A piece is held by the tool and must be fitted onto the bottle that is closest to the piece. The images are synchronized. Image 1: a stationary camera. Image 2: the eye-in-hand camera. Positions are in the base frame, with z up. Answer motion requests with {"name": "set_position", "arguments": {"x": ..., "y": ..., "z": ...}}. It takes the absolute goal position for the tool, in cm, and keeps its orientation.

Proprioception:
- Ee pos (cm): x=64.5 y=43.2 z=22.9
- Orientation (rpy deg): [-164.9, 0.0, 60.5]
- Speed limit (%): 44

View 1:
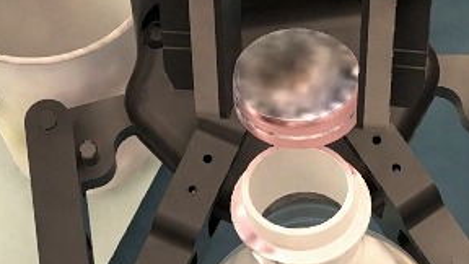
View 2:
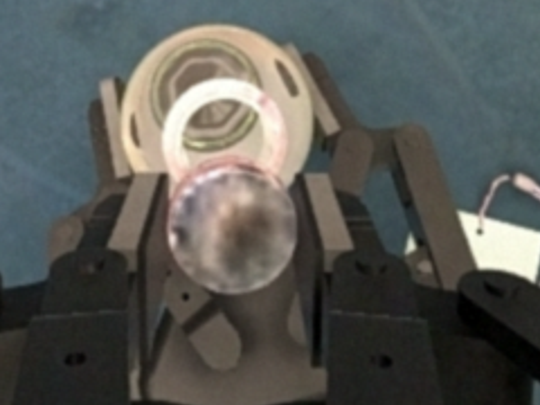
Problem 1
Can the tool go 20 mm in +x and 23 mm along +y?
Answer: {"name": "set_position", "arguments": {"x": 66.5, "y": 45.5, "z": 22.9}}
